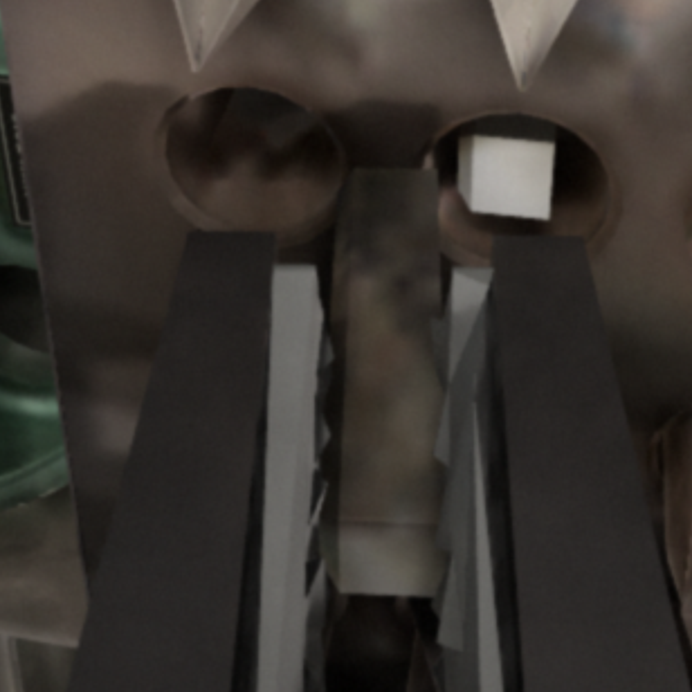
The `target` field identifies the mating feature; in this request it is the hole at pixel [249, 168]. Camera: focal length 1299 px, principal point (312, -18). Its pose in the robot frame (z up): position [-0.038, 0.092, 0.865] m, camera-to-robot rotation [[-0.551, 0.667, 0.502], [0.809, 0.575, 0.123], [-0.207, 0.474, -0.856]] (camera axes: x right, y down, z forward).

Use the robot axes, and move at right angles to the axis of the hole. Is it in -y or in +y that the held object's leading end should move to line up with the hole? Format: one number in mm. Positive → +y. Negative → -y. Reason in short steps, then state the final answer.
Move right ≈ -9.0 mm, along [-0.34, 0.94, 0.00]
Move away from the camera ≈ 2.7 mm, along [0.94, 0.34, 0.00]
y: -9.0 × 0.94 + 2.7 × 0.34 = -7.5 mm
So: -7.5
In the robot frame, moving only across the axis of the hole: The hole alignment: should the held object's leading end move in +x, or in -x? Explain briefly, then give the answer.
Move right ≈ -9.0 mm, along [-0.34, 0.94, 0.00]
Move away from the camera ≈ 2.7 mm, along [0.94, 0.34, 0.00]
x: -9.0 × -0.34 + 2.7 × 0.94 = 5.6 mm
So: +x
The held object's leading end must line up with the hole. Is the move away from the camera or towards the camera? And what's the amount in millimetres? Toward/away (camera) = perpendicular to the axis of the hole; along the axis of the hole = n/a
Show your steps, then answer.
Leading end at (387, 204), hole at (249, 168)
Gap along the axis ≈ 2.1 mm
Pushed straight in, it lands at (392, 183)
Its miss has a component of 32.7 px towards the camera
Scale that way ≈ 12.27 px/mm
Offset = 32.7 / 12.27 = 2.7 mm
So: 2.7 mm away
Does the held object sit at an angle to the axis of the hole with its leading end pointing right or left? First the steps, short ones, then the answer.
Leading end at (387, 204)
20 mm back along its center line: (383, 492)
If it were straight, that would be at (322, 459)
The difference has a component of 69.7 px right
At about 20.56 px/mm, that's 69.7 / 20.56 = 3.4 mm
Its rear end leans asin(3.4 / 20) = 10° that way, so its leading end points left
So: Left
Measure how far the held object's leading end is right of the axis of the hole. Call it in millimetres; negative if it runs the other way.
9.0
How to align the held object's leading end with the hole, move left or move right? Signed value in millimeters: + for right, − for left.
-9.0
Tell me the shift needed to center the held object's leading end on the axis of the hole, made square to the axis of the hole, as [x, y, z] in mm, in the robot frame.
[5.5, -7.5, 0.0]
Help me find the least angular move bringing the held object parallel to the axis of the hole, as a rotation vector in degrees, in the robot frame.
[10, 0, 0]
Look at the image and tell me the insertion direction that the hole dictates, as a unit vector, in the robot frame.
[0.00, 0.00, -1.00]
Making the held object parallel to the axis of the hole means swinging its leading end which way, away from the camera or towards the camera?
Away
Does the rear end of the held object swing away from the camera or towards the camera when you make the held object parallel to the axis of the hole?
Towards
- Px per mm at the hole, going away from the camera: 12.1
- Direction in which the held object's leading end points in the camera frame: [0.06, -0.57, 0.82]
